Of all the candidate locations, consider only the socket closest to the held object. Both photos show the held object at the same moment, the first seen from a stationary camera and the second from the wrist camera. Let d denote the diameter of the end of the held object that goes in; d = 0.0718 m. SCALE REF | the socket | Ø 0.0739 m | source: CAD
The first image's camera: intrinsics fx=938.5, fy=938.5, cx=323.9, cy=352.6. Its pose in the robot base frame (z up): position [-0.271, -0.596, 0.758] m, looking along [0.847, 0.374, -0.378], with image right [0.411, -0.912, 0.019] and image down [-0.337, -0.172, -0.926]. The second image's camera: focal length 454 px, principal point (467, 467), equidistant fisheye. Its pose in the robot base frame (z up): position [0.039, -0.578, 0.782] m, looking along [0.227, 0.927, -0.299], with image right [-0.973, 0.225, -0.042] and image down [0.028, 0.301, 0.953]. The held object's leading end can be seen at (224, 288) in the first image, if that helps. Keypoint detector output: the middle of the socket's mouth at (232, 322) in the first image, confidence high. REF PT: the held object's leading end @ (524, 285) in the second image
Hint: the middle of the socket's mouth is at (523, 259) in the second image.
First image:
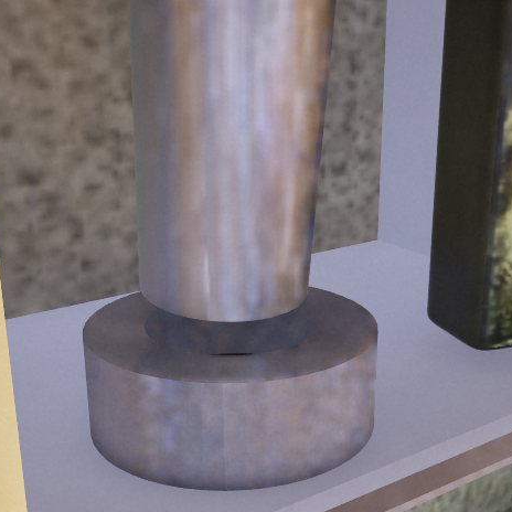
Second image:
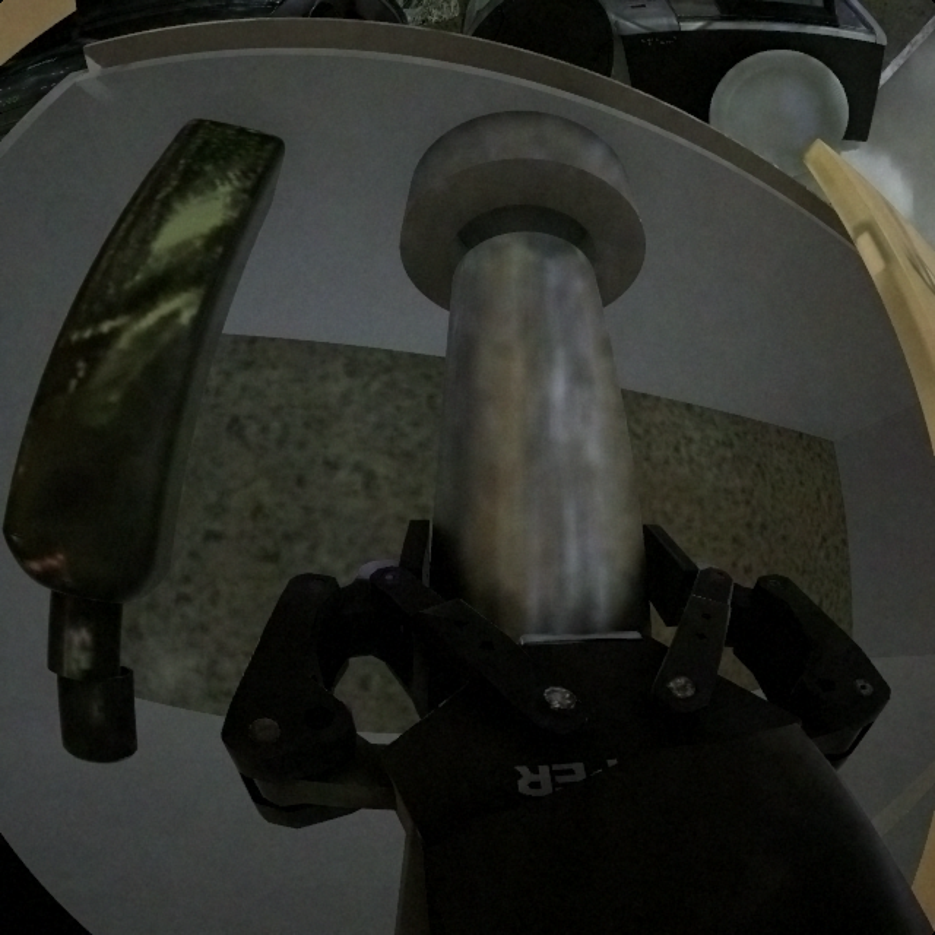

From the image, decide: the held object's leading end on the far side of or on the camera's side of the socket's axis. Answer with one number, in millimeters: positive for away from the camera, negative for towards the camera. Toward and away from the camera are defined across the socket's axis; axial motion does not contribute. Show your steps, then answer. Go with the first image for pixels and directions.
The first image: leading end at (224, 288), socket at (232, 322)
The second image: leading end at (524, 285), socket at (523, 259)
Let g be the gap along the axis, d the offset away from the first image's camera, and s the offset to the right in the first image
s ≈ -3.0 mm
In the first image it looks 14.6 mm out along the axis: 0.94 g + 0.35 d = 14.6
In the second image it looks -0.1 mm across the axis (right is positive): -0.81 d - 0.59 s = -0.1
Solving: g = 14.7 mm, d = 2.3 mm
Final answer: 2.3
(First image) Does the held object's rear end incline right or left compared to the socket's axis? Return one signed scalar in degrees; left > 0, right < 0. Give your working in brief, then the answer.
Leading end at (224, 288)
50 mm back along its center line: (227, 172)
If it were straight, that would be at (221, 170)
The difference has a component of 5.9 px right
At about 2.51 px/mm, that's 5.9 / 2.51 = 2.4 mm
Its rear end leans asin(2.4 / 50) = 3° that way, so its leading end points left
Final answer: -3
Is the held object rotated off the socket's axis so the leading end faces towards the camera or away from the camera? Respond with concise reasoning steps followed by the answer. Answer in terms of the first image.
Leading end at (224, 288)
50 mm back along its center line: (227, 172)
If it were straight, that would be at (221, 170)
The difference has a component of 1.9 px towards the camera
At about 0.5 px/mm, that's 1.9 / 0.5 = 3.8 mm
Its rear end leans asin(3.8 / 50) = 4° that way, so its leading end points away from the camera
Final answer: away
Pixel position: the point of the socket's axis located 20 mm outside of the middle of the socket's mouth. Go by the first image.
(231, 277)
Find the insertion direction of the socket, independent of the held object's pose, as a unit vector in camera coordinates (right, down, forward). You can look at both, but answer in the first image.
[-0.02, 0.93, 0.38]
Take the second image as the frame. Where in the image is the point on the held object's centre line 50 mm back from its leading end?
(529, 366)
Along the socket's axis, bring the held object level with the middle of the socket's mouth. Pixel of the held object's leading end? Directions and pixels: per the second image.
(523, 264)
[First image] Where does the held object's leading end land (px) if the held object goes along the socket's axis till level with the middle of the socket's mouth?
(225, 320)
